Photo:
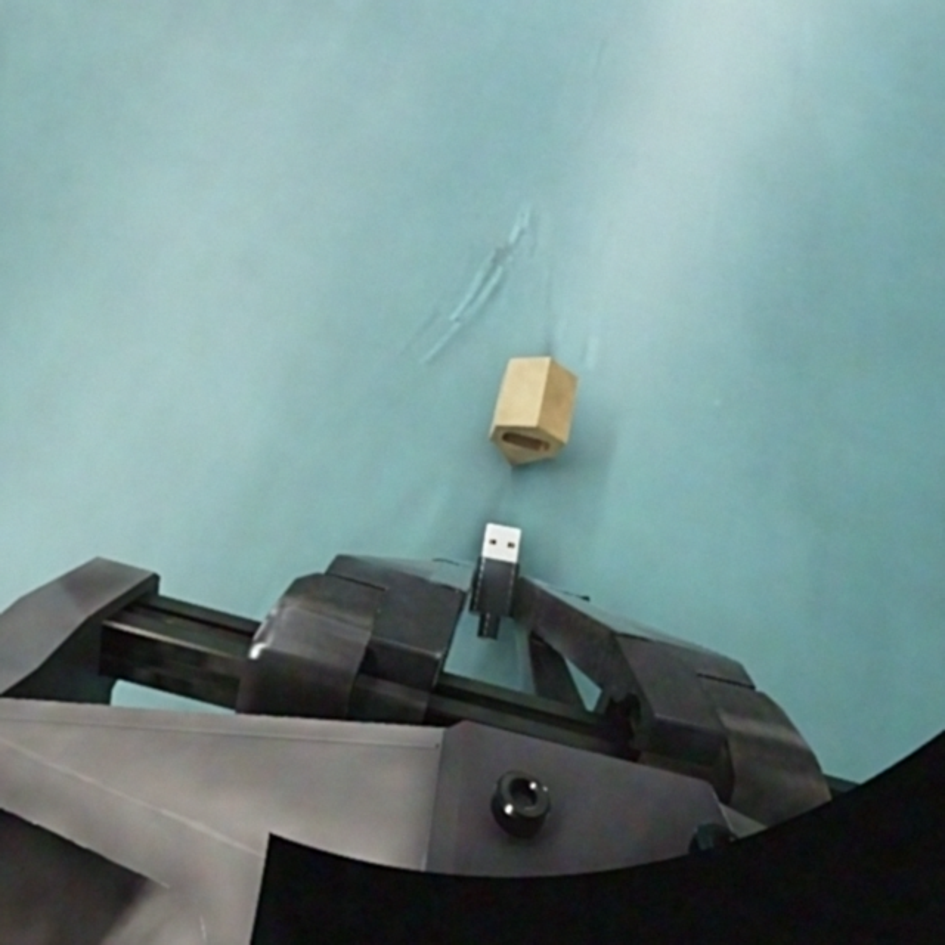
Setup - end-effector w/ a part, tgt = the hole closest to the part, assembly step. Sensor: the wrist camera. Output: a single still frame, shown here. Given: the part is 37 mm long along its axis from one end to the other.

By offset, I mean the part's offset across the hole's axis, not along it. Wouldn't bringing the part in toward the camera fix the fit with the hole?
Yes

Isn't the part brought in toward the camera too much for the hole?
No

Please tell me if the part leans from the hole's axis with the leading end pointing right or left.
Left

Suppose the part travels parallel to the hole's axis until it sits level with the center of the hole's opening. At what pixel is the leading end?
(520, 447)

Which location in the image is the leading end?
(503, 529)

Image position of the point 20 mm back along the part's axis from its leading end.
(494, 586)

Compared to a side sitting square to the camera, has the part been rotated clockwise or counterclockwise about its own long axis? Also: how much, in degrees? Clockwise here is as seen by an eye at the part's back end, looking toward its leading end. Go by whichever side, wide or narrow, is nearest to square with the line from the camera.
Clockwise, 4°

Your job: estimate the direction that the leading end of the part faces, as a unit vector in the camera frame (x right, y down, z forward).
[0.17, -0.86, 0.48]

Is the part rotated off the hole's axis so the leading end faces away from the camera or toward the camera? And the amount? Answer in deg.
Away, 9°

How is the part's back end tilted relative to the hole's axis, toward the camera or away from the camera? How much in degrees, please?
Toward, 9°

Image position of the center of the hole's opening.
(526, 442)

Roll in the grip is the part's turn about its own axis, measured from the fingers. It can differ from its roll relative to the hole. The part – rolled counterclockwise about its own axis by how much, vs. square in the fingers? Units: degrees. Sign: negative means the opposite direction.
4

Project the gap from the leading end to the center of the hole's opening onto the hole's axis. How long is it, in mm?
31.2 mm

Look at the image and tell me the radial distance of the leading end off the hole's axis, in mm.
5.8 mm
